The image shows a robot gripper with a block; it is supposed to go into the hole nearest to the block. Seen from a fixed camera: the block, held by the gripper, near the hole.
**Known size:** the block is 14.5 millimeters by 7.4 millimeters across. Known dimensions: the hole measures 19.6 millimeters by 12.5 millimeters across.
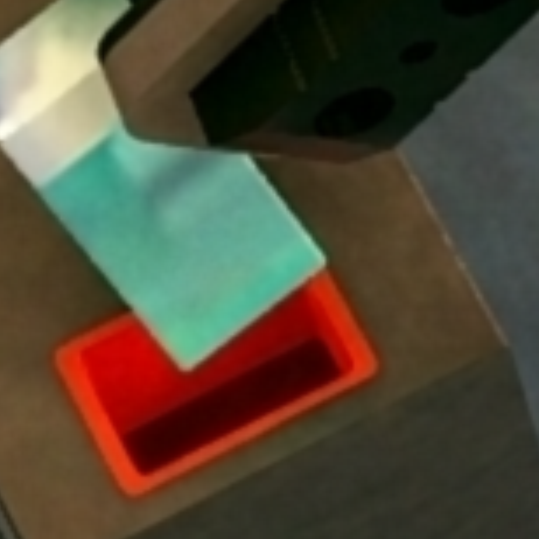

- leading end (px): (234, 289)
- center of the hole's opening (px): (215, 361)
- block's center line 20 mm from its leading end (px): (148, 179)
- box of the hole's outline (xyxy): [73, 244, 357, 479]
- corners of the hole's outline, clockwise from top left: (73, 354), (289, 244), (357, 368), (140, 479)
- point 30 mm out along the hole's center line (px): (159, 212)
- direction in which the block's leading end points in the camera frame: [0.37, 0.46, 0.81]
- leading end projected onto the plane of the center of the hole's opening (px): (248, 326)
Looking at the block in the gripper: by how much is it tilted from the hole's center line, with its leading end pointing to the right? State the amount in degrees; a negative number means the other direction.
10
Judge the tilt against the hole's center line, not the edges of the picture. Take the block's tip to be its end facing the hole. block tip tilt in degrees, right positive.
10
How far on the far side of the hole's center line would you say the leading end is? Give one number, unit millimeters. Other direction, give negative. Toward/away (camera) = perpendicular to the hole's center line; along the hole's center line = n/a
2
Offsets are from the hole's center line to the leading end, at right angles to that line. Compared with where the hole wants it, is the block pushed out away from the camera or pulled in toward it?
Pushed out
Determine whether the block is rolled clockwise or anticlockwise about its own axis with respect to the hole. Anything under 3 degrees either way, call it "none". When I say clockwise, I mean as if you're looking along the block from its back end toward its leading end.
anticlockwise
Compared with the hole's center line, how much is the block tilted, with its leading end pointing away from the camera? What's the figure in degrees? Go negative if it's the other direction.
-7
